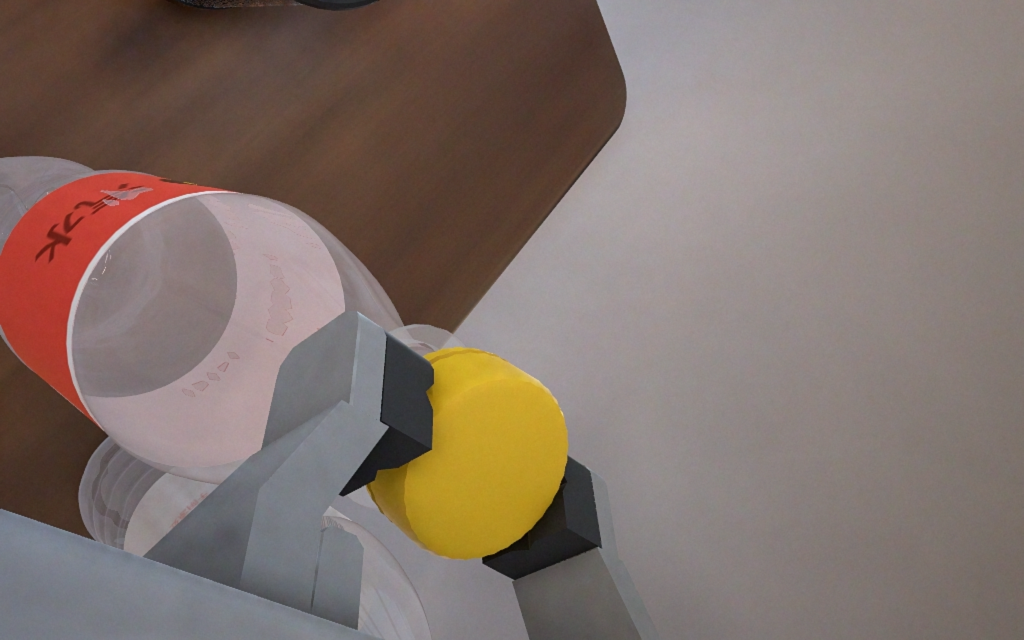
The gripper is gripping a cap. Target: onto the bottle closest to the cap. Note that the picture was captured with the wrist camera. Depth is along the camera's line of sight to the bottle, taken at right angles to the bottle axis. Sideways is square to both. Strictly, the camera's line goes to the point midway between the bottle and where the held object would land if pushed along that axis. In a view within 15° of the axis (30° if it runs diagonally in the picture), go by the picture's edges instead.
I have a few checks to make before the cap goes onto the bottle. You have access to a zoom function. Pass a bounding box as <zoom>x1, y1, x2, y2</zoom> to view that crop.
<zoom>260, 290, 560, 590</zoom>
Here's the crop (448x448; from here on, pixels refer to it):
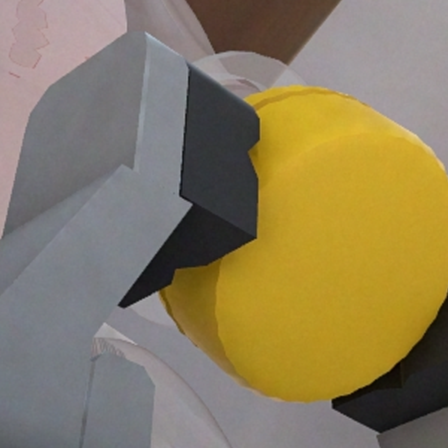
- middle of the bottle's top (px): (229, 195)
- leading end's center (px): (278, 218)
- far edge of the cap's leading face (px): (373, 266)
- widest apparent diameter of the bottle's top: 291 px
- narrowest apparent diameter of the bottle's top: 208 px
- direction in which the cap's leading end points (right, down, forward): [-0.55, -0.24, 0.80]
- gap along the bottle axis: 8.8 mm
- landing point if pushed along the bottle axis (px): (229, 195)
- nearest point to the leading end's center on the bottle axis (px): (279, 218)
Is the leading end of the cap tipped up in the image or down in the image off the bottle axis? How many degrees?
up, 7 degrees
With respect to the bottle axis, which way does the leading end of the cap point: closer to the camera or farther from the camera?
farther
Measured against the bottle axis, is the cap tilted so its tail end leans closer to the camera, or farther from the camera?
closer
